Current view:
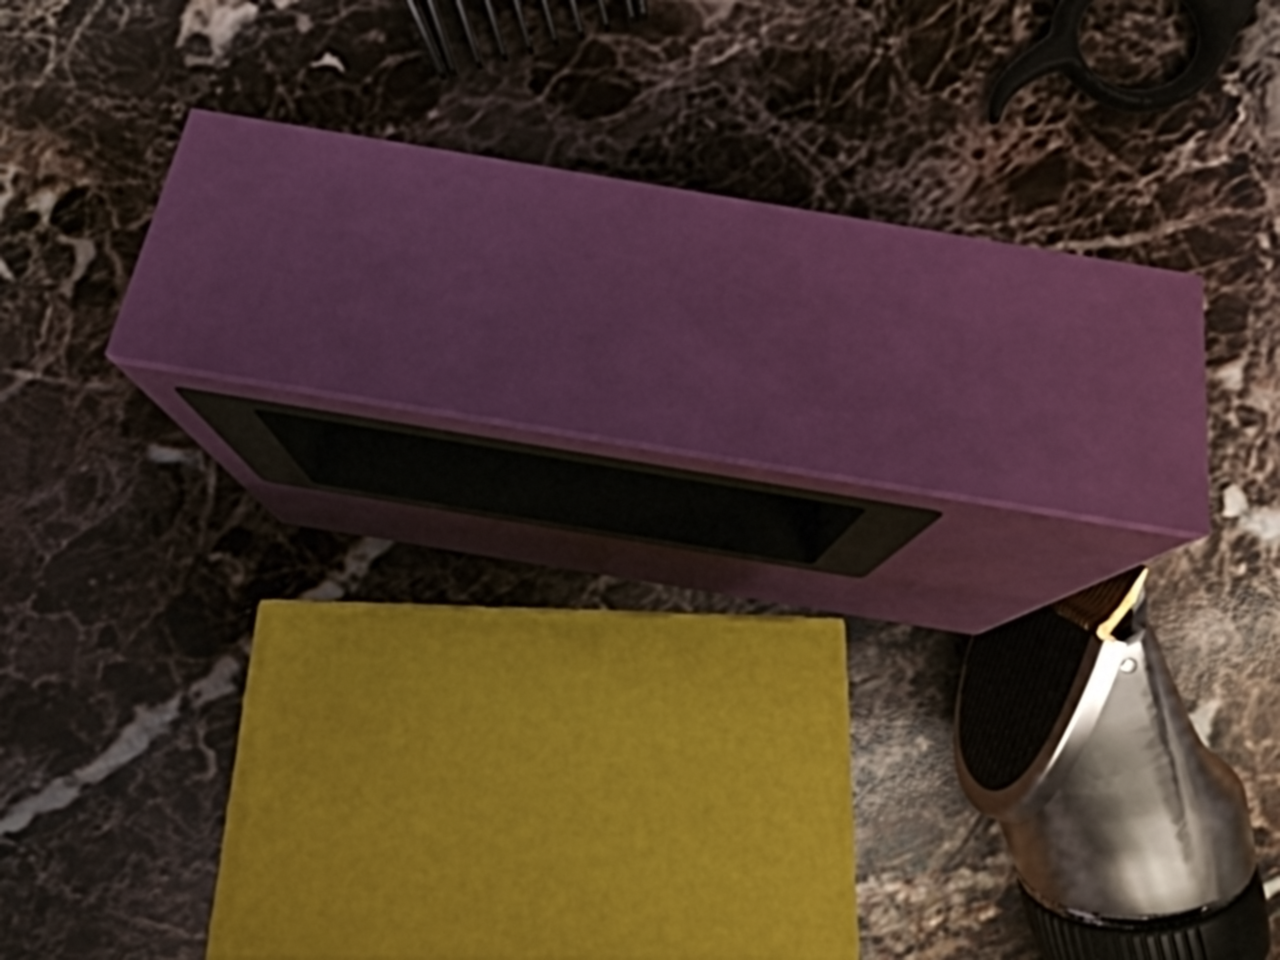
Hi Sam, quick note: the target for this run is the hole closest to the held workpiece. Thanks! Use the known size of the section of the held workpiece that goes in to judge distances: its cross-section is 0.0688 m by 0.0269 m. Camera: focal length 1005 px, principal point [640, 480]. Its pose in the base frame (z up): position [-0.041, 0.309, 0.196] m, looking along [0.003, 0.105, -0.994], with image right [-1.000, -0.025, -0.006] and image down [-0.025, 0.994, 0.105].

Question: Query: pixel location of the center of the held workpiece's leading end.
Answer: [558, 626]
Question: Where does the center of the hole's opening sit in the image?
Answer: [562, 494]
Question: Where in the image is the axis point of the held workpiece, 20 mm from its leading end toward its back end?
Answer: [549, 788]
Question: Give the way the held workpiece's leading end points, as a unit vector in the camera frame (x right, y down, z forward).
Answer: [0.02, -0.95, 0.32]
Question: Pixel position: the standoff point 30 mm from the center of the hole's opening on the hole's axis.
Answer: [516, 739]
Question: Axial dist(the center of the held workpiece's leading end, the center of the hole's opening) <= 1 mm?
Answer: No
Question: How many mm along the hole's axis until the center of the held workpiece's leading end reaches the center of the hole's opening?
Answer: 14.8 mm
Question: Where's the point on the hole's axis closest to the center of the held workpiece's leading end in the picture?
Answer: [540, 610]
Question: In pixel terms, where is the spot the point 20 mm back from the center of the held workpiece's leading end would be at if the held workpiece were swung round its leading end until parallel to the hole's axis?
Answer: [529, 786]
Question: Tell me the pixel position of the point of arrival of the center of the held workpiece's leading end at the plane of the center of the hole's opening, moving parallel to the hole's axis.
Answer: [577, 517]
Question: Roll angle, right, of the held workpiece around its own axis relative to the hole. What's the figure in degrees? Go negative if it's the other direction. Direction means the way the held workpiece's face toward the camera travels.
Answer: 0
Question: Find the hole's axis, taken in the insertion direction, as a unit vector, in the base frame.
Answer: [-0.13, -0.90, -0.41]
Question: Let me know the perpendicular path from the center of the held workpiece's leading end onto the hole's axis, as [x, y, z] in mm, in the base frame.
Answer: [1.4, -4.0, 8.5]
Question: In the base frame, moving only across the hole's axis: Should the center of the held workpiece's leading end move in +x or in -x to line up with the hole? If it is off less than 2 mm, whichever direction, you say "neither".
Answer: neither
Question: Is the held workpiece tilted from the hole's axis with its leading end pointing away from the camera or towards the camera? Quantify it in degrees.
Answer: 1° away
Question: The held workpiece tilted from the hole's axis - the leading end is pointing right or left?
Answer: Left
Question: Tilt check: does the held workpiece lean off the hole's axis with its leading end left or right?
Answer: Left
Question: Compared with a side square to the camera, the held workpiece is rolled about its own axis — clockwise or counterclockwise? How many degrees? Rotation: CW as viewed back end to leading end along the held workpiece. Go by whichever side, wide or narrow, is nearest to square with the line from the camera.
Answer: 2° counterclockwise
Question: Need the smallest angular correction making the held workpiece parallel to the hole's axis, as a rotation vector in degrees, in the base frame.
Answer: [0, 3, -7]
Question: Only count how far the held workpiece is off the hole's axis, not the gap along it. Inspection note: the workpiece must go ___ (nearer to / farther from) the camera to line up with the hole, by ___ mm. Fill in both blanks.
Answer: Nearer to, 9.2 mm
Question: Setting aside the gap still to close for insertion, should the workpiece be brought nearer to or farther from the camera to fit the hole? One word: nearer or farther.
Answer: nearer
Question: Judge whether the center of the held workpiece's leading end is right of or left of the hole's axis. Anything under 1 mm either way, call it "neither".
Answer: Right
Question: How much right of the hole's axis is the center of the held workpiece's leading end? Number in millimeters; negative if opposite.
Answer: 2.5
